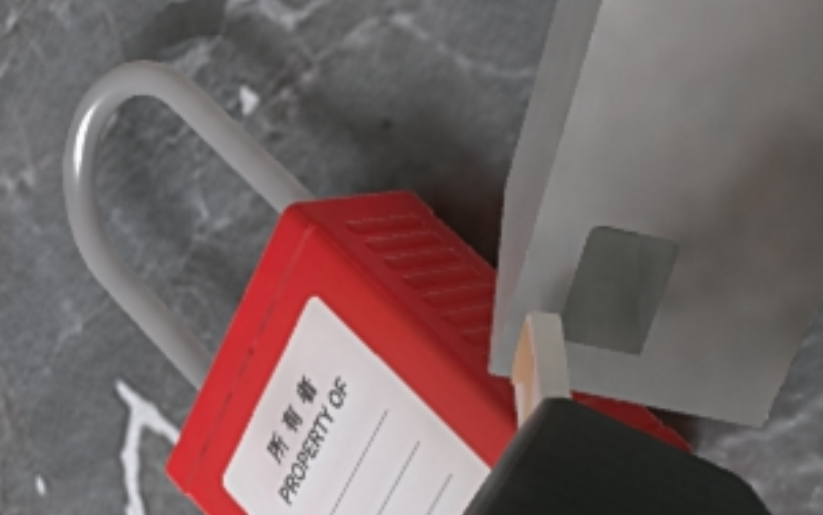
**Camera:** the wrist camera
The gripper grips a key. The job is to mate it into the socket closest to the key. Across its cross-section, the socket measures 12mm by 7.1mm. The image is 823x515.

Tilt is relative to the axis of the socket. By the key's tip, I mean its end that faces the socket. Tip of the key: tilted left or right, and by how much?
Left by 6°

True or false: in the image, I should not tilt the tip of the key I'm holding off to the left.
True

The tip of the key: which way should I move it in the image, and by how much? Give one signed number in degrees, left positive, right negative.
-6°

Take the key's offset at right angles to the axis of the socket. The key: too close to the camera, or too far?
Too far

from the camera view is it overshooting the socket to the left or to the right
to the left

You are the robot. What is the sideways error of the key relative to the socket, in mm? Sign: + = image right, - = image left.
-6.2 mm
